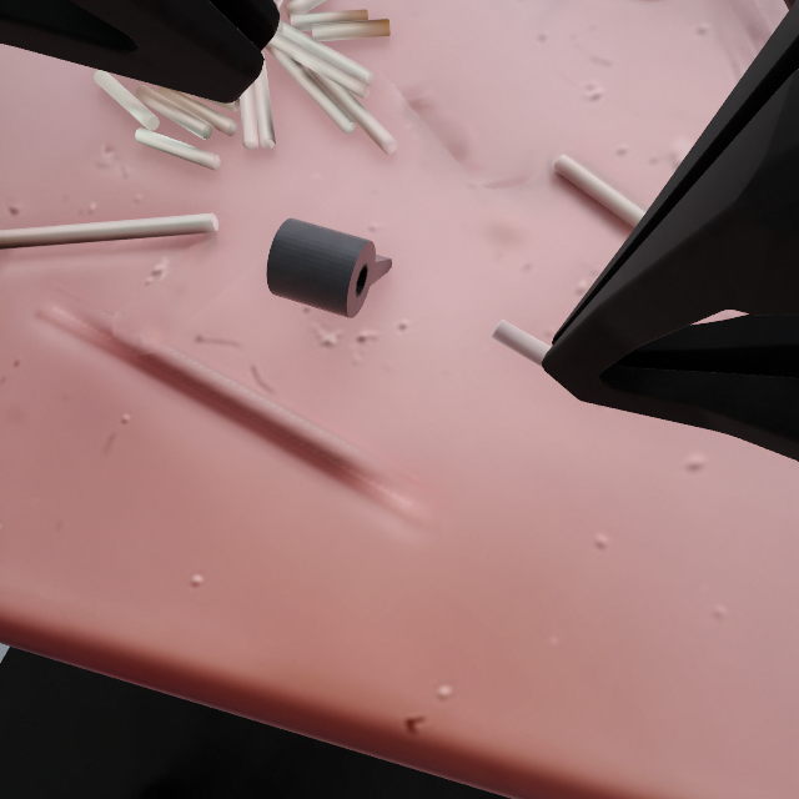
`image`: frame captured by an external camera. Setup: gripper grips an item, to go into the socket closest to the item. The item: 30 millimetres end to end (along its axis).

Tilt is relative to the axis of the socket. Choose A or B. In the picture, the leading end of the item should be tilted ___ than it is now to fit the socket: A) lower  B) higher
A
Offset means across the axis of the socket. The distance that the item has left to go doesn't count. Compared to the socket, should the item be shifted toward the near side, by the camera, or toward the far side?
Toward the far side, 7.5 mm.
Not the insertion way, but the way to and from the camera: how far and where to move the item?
7.5 mm farther from the camera
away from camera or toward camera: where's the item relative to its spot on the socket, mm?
toward camera, 7.5 mm
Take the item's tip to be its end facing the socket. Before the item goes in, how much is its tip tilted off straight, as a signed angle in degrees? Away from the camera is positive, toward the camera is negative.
-5.9°
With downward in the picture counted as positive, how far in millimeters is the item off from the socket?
+1.8 mm
